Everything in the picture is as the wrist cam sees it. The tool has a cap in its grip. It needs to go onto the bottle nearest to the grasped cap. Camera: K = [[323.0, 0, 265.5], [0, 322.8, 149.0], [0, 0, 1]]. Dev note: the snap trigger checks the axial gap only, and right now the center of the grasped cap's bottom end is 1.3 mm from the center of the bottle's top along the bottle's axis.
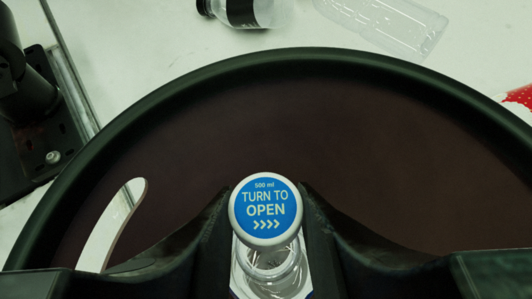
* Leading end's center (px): (266, 215)
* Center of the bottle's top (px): (265, 242)
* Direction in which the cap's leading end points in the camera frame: [0.04, 0.42, 0.91]
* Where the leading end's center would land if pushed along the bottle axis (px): (266, 216)
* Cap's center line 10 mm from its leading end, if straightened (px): (265, 209)
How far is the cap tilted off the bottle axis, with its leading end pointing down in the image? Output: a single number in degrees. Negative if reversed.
0
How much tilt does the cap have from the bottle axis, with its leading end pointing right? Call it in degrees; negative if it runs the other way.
-1
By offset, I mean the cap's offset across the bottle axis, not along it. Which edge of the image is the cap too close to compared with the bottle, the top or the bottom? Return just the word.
top
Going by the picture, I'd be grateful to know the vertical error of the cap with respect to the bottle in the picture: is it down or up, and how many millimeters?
Up, 11.4 mm
